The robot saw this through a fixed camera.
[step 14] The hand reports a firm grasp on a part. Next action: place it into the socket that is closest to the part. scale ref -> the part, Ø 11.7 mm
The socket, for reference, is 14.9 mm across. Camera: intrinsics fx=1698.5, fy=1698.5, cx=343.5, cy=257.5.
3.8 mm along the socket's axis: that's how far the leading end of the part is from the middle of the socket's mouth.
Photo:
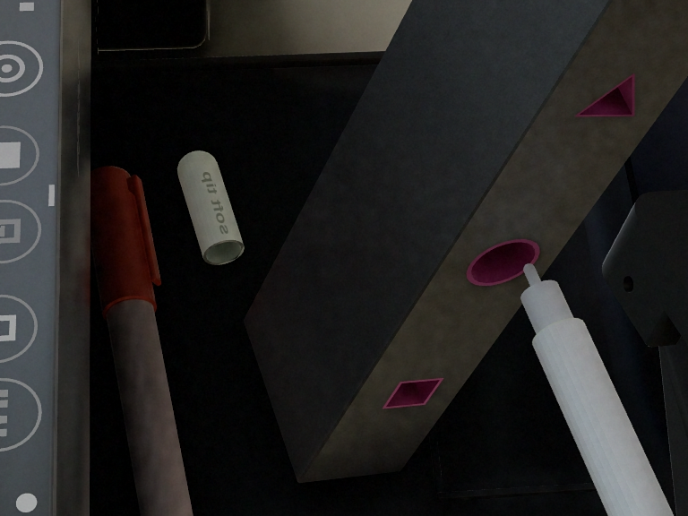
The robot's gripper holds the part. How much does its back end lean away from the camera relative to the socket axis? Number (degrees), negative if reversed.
1
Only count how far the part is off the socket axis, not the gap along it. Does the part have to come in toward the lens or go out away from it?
out
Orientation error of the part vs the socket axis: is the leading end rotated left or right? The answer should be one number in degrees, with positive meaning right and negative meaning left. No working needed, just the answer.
0
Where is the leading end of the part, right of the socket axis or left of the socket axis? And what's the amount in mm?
5 mm right
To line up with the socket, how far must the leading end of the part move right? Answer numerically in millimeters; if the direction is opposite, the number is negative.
-5
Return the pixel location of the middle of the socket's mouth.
[503, 262]
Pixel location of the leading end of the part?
[527, 264]
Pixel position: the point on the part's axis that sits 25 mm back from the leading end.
[571, 361]
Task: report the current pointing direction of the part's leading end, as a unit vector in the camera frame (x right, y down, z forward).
[-0.31, -0.81, 0.50]
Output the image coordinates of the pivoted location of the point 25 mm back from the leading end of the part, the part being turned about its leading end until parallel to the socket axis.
[570, 360]
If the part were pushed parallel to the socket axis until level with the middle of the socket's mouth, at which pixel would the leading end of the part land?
[520, 250]
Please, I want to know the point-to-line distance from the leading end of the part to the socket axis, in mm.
5
